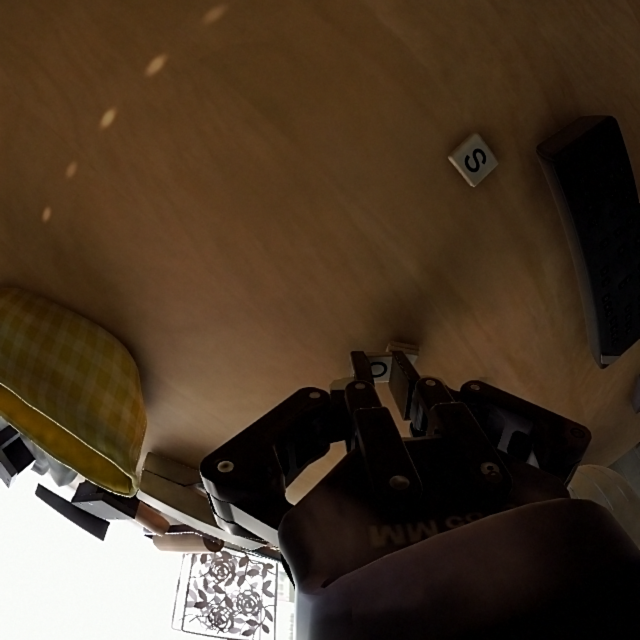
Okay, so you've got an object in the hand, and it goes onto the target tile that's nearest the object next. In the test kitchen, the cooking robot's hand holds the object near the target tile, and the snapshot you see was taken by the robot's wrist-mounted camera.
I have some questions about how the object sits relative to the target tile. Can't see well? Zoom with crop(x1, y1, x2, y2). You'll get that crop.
crop(310, 300, 470, 460)
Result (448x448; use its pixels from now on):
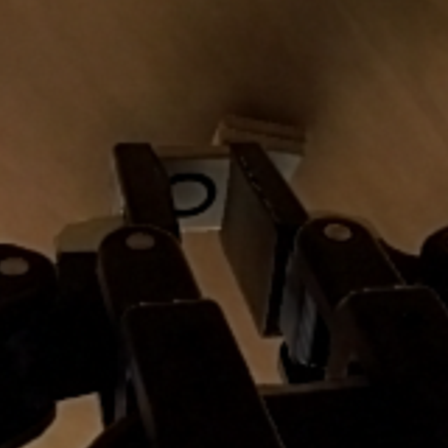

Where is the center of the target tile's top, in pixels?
(248, 181)

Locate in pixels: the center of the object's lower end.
(183, 182)

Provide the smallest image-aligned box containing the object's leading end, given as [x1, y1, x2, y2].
[131, 141, 236, 220]

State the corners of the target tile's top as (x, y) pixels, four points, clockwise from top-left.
(223, 137), (308, 153), (271, 221), (189, 208)

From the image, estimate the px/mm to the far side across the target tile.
3.6

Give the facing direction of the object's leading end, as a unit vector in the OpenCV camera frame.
[-0.02, -0.48, 0.88]

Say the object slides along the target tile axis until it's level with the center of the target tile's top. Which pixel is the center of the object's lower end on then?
(181, 173)

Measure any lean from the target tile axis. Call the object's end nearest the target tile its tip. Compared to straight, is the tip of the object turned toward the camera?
No

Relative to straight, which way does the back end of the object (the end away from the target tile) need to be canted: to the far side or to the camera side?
Far side

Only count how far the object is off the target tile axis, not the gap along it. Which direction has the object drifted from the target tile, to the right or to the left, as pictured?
It has drifted to the left.

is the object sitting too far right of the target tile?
no

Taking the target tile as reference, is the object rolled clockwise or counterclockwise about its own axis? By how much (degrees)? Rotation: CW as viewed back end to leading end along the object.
counterclockwise, 13.8 degrees

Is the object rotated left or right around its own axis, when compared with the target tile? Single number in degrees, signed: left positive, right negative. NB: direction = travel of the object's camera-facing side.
13.8

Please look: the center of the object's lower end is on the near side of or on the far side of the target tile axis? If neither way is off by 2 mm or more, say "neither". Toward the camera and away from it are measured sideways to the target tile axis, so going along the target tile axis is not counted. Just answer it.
near side

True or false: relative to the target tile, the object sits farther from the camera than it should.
False

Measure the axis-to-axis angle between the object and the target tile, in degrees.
4.4 degrees
